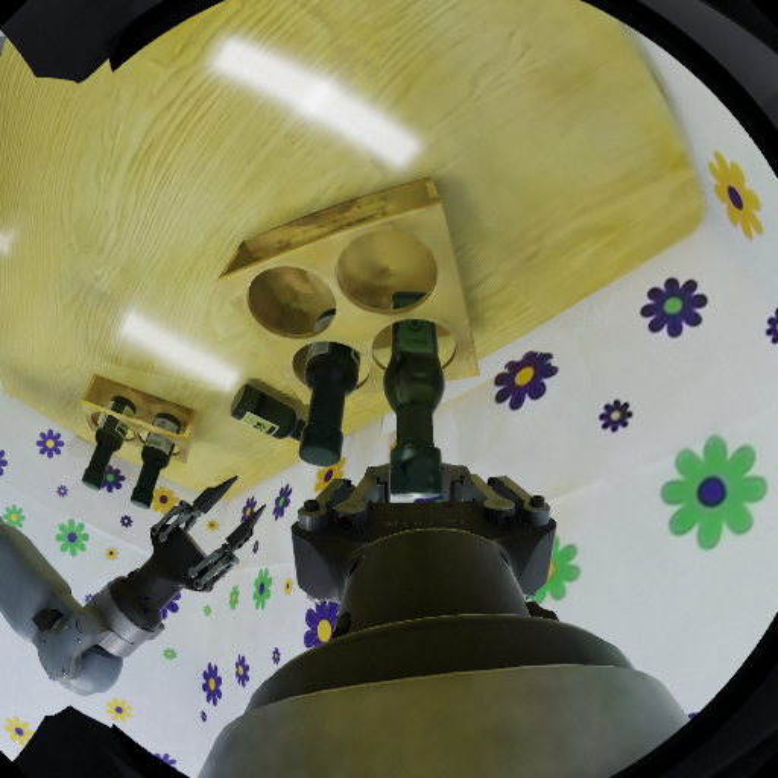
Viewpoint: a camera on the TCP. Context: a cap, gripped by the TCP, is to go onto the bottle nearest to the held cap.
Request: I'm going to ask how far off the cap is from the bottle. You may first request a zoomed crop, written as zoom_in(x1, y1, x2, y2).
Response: zoom_in(350, 360, 510, 520)
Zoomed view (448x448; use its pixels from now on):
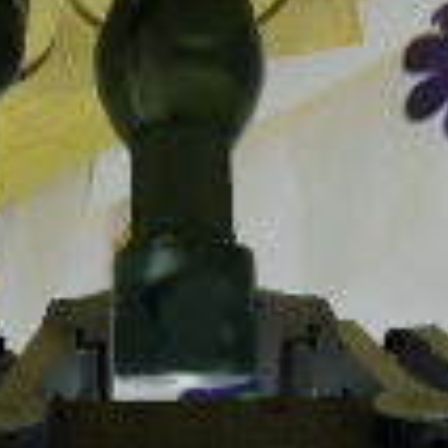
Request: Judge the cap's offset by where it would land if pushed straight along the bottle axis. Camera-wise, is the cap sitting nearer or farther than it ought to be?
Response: nearer
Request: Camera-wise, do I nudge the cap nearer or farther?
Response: farther
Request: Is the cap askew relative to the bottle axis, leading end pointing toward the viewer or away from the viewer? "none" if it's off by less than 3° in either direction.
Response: Toward
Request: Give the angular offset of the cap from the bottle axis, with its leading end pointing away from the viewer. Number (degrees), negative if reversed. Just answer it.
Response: -15
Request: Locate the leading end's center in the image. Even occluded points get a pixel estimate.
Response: (183, 251)
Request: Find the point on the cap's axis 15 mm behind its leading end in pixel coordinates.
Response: (184, 318)
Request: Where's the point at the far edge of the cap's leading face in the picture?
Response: (184, 267)
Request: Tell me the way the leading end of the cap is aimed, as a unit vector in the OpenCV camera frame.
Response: [0.01, -0.92, 0.40]
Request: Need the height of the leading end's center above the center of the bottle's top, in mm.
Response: 10.8
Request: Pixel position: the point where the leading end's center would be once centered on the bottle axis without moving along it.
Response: (185, 283)
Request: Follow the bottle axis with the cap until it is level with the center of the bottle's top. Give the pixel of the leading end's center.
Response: (182, 209)
